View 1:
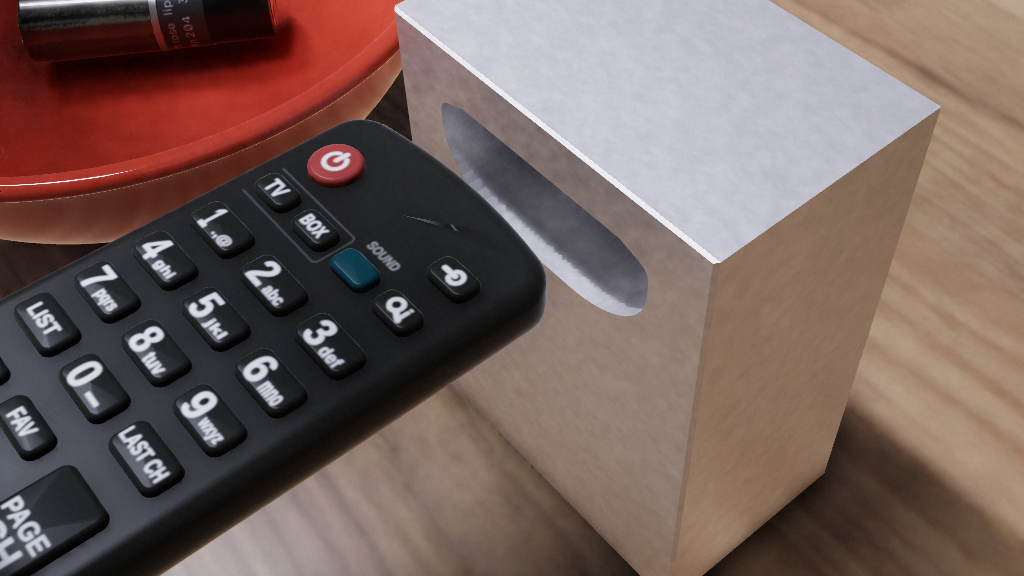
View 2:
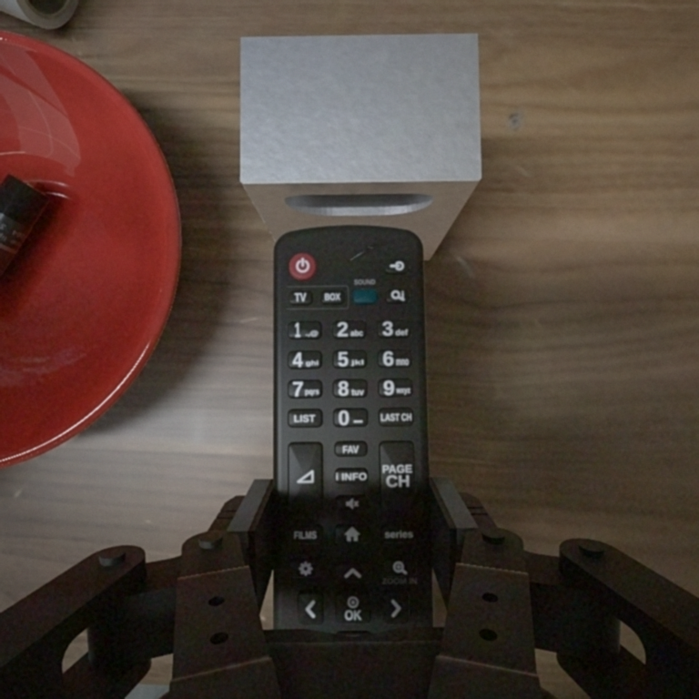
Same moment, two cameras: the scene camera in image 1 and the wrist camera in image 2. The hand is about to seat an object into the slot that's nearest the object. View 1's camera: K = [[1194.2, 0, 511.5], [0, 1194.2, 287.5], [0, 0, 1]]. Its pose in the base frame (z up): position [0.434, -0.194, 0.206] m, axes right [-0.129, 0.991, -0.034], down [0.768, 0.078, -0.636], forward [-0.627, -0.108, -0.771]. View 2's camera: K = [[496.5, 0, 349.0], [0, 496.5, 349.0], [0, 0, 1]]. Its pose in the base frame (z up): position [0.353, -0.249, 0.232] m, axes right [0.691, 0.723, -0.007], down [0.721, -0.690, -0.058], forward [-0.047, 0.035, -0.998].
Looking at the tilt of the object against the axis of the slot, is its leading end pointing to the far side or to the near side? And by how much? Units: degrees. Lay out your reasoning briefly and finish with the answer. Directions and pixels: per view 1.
Leading end at (472, 207)
50 mm back along its center line: (164, 401)
If it were straight, that would be at (162, 397)
The difference has a component of 0.3 px to the far side
At about 0.88 px/mm, that's 0.3 / 0.88 = 0.3 mm
Its back end leans asin(0.3 / 50) = 0° that way
Answer: 0 degrees
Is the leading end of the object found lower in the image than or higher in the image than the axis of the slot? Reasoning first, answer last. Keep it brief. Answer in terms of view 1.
Leading end at (472, 207), slot at (538, 217)
Gap along the axis ≈ 9.2 mm
Pushed straight in, it lands at (522, 177)
Its miss has a component of 42.4 px toward the top of the picture
Scale that way ≈ 6.82 px/mm
Offset = 42.4 / 6.82 = 6.2 mm
Answer: higher
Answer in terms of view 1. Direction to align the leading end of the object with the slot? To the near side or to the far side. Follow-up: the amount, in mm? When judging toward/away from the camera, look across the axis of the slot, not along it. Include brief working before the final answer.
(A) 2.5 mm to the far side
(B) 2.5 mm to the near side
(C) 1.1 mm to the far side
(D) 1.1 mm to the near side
View 1: leading end at (472, 207), slot at (538, 217)
View 2: leading end at (348, 228), slot at (358, 205)
Let g be the gap along the axis, d the offset away from view 1's camera, and s the offset downward in view 1
s ≈ -6.2 mm
In view 1 it looks 7.2 mm out along the axis: 0.9 g + 0.43 d + 0.01 s = 7.2
In view 2 it looks -3.4 mm across the axis (right is positive): -0.61 d + 0.79 s = -3.4
Solving: g = 9.2 mm, d = -2.5 mm
Answer: A
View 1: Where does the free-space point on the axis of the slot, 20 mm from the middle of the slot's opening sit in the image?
(430, 285)
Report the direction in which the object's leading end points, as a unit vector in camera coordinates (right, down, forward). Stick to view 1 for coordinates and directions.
[0.77, -0.52, 0.38]
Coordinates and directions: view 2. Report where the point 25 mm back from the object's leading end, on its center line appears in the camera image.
(349, 309)
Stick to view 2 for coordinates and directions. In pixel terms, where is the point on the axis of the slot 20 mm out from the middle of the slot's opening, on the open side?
(359, 267)
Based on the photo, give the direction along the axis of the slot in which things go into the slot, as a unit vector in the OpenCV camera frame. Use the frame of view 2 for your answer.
[-0.01, -1.00, 0.06]
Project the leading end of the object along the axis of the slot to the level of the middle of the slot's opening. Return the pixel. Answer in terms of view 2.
(347, 199)
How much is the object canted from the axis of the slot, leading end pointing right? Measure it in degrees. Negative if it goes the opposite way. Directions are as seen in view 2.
0
